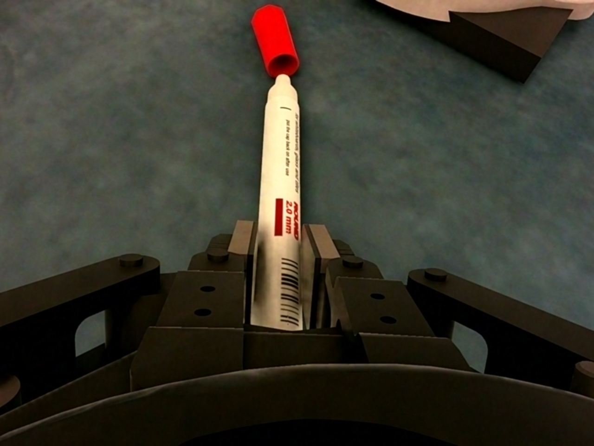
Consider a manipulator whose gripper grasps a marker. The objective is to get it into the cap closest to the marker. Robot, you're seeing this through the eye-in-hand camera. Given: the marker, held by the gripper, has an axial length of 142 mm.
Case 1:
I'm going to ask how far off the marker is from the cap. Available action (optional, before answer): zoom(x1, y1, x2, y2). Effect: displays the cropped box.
zoom(230, 10, 340, 120)
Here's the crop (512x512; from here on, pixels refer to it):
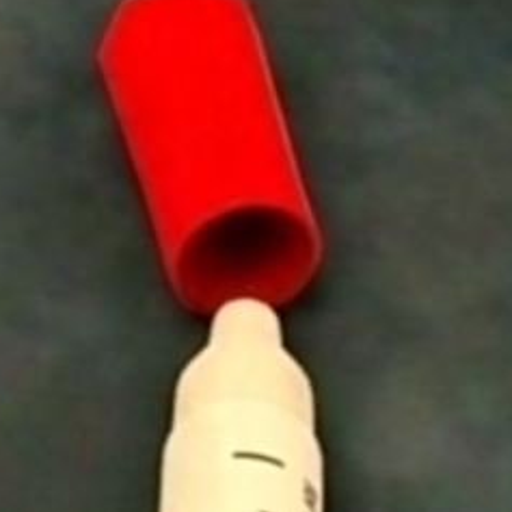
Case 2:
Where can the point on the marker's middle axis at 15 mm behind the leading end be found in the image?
(244, 386)
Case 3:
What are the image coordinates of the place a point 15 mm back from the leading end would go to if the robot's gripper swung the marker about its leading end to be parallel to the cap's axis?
(281, 403)
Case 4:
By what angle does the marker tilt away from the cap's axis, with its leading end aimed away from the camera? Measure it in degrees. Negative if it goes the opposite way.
+12
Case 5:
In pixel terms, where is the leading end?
(246, 290)
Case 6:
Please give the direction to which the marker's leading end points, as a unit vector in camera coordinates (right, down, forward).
[0.00, -0.80, 0.61]
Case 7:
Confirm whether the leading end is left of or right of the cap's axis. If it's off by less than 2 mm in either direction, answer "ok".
ok
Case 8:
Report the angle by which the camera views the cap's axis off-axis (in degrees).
45
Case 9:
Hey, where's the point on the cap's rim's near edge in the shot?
(230, 211)
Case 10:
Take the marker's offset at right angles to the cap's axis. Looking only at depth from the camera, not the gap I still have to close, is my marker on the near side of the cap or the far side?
It's on the far side.
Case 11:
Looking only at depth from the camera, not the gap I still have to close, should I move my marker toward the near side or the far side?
Toward the near side.
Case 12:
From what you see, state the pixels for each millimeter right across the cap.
10.2
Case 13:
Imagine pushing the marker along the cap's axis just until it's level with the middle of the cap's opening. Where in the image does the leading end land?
(243, 279)
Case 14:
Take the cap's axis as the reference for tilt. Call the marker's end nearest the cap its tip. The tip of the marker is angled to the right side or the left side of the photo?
It is angled to the right side.
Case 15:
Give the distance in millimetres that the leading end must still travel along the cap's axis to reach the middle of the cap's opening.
2 mm
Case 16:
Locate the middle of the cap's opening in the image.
(245, 261)
